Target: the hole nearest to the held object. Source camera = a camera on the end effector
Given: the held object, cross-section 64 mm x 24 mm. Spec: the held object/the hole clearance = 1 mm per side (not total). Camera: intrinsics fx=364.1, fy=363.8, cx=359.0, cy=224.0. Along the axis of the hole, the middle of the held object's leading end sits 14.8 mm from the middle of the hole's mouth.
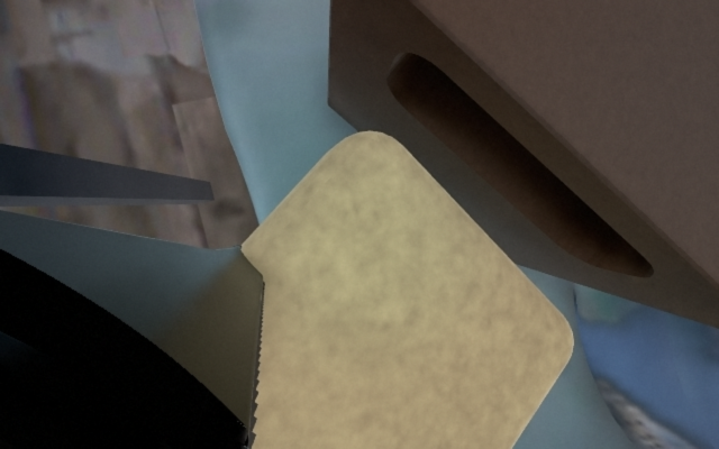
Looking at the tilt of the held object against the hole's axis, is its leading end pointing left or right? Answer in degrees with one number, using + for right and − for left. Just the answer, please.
-1
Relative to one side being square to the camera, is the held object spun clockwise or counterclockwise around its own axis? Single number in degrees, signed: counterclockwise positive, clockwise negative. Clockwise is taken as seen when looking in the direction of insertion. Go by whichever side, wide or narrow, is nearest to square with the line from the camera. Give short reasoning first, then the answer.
Across its leading end, its midline runs from (372, 131) to (547, 314)
Square to the camera, that would run from (362, 156) to (594, 322)
So it's rolled about 29° clockwise
=> -29
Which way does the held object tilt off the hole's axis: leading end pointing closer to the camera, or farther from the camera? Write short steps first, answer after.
Leading end at (468, 231)
50 mm back along its center line: (308, 437)
If it were straight, that would be at (314, 418)
The difference has a component of 20.9 px closer to the camera
At about 2.49 px/mm, that's 20.9 / 2.49 = 8.4 mm
Its back end leans asin(8.4 / 50) = 10° that way, so its leading end points farther from the camera
=> Farther
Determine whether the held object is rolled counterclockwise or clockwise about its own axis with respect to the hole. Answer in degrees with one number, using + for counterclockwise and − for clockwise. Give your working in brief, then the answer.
Across its leading end, its midline runs from (372, 131) to (547, 314)
Matched to the hole, that would run from (366, 137) to (562, 318)
So it's rolled about 8° clockwise
=> -8
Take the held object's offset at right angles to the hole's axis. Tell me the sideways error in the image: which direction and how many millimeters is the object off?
Right, 0.9 mm
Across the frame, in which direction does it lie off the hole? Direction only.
right
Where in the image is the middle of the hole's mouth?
(509, 174)
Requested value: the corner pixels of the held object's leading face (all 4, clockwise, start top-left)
(358, 140), (389, 120), (581, 325), (520, 305)
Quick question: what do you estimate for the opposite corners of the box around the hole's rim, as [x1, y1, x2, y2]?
[380, 36, 675, 285]
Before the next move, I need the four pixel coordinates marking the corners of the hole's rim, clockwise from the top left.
(404, 36), (675, 285), (577, 262), (380, 87)
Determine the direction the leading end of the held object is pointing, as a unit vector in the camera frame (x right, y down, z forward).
[0.64, -0.75, 0.18]
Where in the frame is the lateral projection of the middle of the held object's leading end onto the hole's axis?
(464, 228)
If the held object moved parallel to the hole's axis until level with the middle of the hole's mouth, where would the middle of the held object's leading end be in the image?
(513, 176)
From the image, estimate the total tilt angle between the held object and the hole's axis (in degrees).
10
